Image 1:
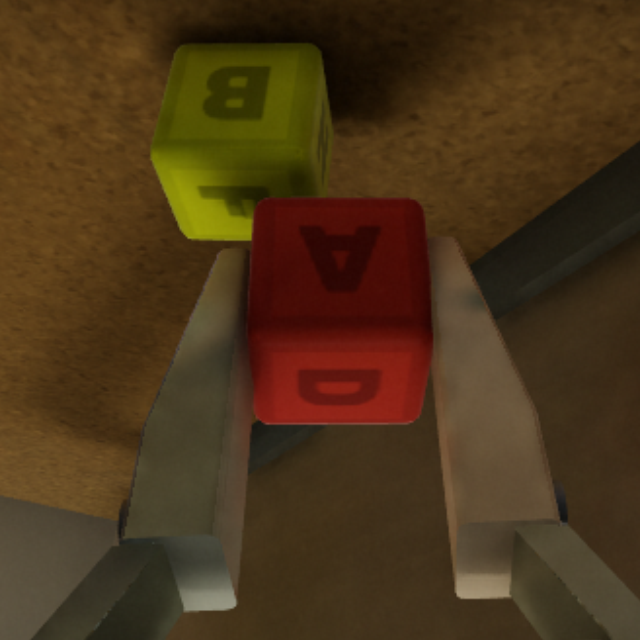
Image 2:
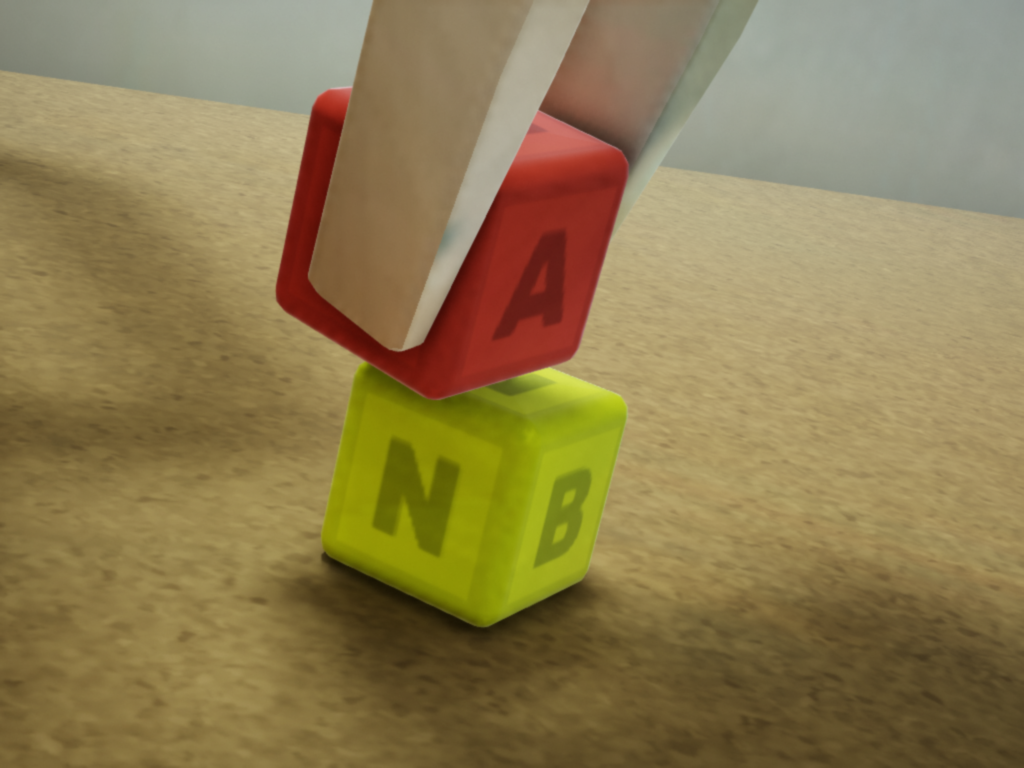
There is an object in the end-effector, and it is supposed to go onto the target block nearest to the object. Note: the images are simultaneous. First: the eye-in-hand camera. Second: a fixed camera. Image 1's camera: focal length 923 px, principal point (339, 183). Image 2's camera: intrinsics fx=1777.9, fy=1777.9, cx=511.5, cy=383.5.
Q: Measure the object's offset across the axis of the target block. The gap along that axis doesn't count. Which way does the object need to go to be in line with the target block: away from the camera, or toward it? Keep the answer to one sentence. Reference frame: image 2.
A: It needs to go away from the camera.
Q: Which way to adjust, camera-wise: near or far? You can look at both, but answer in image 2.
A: Far.
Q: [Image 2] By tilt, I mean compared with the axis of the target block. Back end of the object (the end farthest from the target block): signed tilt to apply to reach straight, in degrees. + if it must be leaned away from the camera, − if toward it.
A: 8.0°
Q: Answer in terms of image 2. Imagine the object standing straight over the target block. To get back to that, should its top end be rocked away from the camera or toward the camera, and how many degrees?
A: Away from the camera, 8.0 degrees.
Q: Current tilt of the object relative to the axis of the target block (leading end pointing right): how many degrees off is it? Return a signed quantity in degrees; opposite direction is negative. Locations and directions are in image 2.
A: -1.5
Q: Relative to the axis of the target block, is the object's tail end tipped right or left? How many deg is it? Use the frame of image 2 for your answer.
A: 1.5° right
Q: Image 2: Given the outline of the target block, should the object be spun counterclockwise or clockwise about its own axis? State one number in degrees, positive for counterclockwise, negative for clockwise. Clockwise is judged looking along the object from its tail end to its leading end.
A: 6.8
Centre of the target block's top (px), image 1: (238, 204)
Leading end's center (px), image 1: (337, 243)
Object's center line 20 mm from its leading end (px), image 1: (338, 322)
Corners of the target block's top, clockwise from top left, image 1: (149, 159), (301, 160), (318, 245), (184, 242)
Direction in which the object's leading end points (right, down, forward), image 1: [-0.02, -0.75, 0.66]
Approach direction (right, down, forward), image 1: [0.08, -0.81, 0.58]
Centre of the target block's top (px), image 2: (498, 375)
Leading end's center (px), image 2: (424, 337)
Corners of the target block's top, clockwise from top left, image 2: (359, 355), (468, 331), (631, 394), (532, 426)
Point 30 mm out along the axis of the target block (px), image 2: (540, 193)
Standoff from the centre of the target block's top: 8.7 mm
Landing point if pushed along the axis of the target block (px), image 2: (412, 392)
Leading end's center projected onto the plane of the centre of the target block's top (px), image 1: (340, 209)
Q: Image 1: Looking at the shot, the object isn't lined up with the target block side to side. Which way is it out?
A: Right
